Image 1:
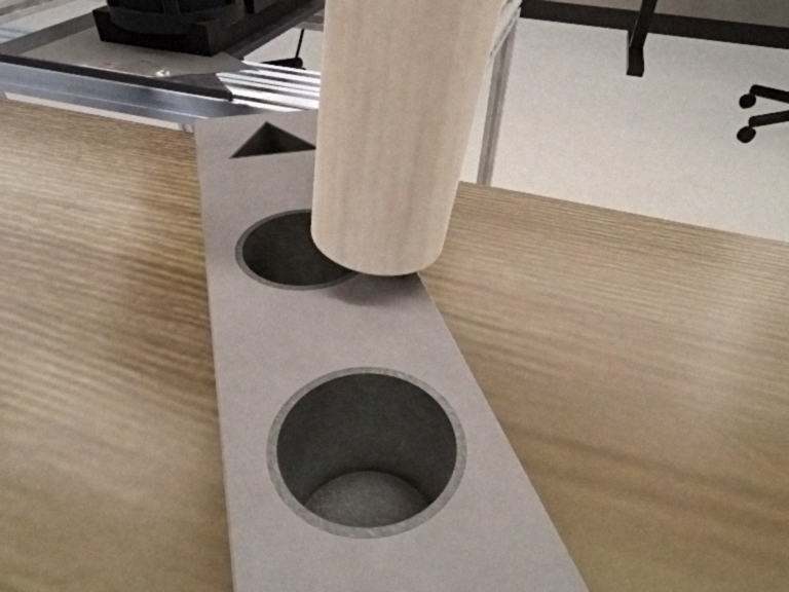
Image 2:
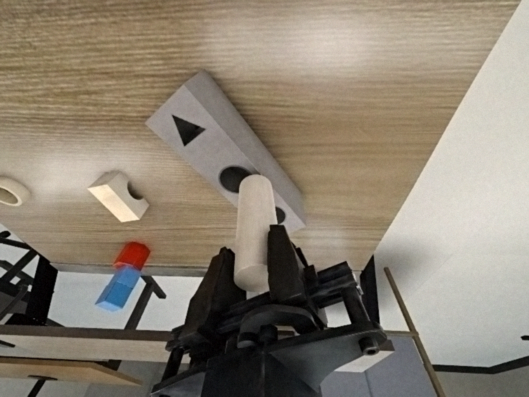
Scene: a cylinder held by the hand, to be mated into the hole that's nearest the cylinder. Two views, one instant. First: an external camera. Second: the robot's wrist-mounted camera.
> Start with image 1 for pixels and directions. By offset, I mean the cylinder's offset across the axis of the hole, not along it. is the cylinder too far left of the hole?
no

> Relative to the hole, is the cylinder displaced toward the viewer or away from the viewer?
Toward the viewer

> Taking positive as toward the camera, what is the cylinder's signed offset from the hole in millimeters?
+9.5 mm

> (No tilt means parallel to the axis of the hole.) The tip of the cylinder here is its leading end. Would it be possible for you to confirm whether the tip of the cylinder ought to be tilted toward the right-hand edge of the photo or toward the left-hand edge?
It ought to be tilted toward the right-hand edge.

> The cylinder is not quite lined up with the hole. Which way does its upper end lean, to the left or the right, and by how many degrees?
To the right, 6°
